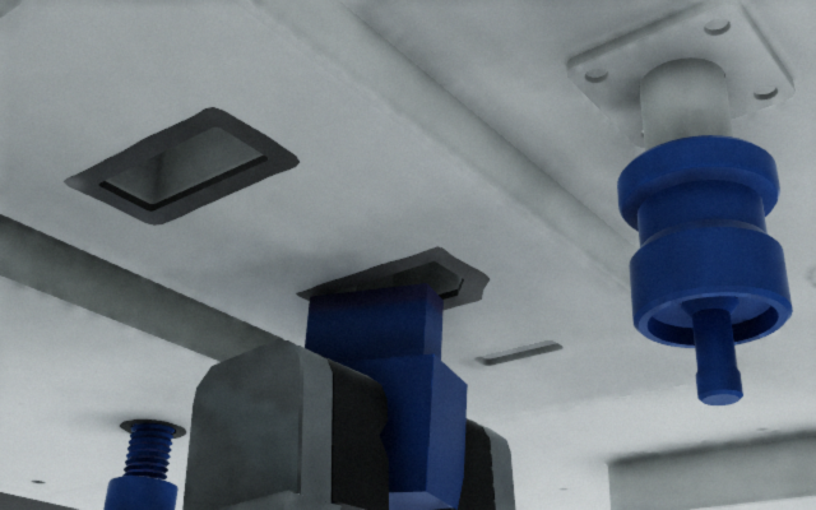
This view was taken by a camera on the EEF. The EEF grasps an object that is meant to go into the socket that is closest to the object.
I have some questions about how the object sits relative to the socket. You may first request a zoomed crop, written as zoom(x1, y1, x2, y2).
zoom(280, 160, 550, 430)
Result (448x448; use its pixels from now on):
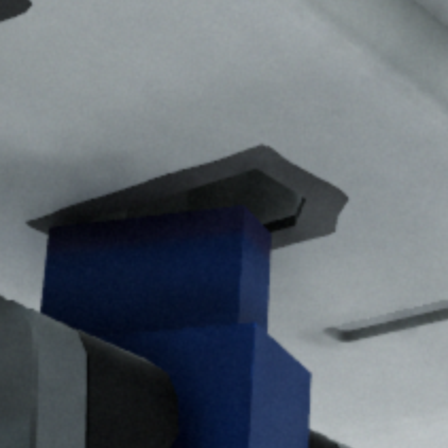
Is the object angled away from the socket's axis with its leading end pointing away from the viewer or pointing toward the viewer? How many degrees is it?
2 degrees toward
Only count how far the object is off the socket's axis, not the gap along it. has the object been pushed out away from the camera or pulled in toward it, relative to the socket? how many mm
pushed out away from the camera, 1.9 mm
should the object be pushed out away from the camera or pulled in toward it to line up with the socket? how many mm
pulled in toward the camera, 1.9 mm
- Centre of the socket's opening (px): (200, 220)
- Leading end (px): (164, 235)
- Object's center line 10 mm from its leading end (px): (155, 354)
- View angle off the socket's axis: 65 degrees
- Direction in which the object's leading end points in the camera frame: [0.06, -0.90, 0.43]
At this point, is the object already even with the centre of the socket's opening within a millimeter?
Yes
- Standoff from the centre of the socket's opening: 0.6 mm
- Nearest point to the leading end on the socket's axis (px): (200, 226)
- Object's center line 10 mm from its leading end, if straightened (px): (158, 352)
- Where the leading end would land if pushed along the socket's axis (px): (165, 228)
